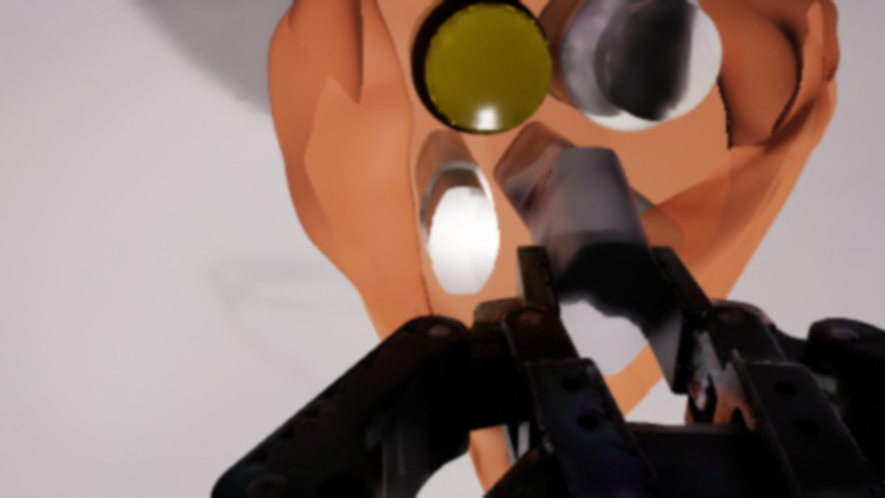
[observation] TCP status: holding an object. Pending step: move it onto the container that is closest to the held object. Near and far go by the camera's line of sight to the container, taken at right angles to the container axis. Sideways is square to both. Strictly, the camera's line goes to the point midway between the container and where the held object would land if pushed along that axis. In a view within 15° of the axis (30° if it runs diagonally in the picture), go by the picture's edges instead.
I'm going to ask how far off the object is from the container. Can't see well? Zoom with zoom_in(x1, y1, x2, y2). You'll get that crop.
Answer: zoom_in(310, 0, 790, 480)
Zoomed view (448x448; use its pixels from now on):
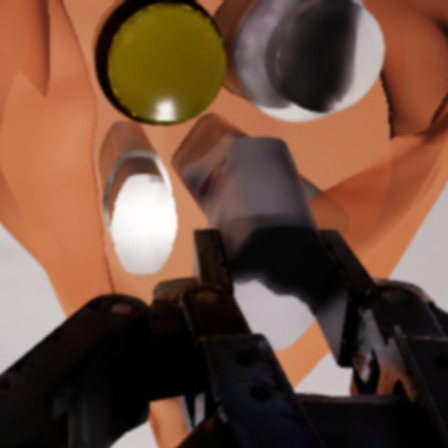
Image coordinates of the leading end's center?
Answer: [251, 199]
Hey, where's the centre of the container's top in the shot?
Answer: [144, 226]
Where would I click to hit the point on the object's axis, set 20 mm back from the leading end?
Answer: [259, 237]
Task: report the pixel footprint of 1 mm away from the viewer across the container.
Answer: 2.5
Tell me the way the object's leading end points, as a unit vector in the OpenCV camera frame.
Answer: [0.04, -0.61, 0.80]
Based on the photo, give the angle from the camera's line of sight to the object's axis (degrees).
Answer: 35
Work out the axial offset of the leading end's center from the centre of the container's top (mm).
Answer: 30.6
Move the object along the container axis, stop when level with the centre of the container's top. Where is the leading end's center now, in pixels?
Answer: [230, 174]
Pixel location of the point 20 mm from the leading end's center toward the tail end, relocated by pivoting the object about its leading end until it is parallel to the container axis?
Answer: [268, 220]
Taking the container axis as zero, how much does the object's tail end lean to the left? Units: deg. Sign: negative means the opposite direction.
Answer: 13
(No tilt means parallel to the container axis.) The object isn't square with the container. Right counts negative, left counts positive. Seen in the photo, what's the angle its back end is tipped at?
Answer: 13°
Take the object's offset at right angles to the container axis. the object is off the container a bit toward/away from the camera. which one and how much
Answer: toward, 2.6 mm
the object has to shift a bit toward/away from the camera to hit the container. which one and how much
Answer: away, 2.6 mm
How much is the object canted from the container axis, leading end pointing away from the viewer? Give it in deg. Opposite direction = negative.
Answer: -12
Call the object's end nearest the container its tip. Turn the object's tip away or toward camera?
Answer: away
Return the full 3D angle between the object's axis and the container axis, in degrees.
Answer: 17
